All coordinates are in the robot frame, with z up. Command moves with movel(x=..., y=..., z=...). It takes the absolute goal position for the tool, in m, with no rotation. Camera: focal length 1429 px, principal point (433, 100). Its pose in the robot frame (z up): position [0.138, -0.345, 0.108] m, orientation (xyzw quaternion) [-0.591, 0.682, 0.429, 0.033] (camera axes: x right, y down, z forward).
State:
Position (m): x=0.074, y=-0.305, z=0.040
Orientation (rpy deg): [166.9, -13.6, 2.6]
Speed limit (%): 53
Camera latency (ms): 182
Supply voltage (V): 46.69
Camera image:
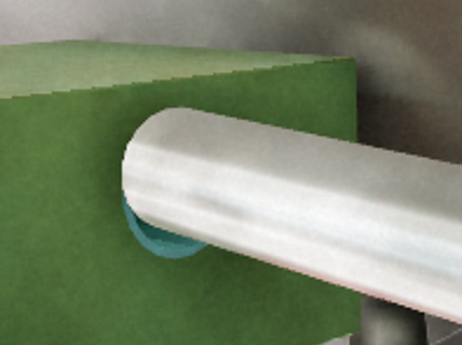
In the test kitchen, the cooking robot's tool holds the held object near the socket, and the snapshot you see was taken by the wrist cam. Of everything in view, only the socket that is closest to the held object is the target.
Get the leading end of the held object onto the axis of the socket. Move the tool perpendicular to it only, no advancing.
movel(x=0.069, y=-0.305, z=0.037)

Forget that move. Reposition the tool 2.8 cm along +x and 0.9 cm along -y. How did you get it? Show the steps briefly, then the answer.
Now at x=0.074, y=-0.305, z=0.040
Move by x=0.028, y=-0.009, z=0.000
x: 0.074 + 0.028 = 0.102
y: -0.305 - 0.009 = -0.314
z: 0.040 + 0.000 = 0.040
=> movel(x=0.102, y=-0.314, z=0.040)

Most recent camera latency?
182 ms
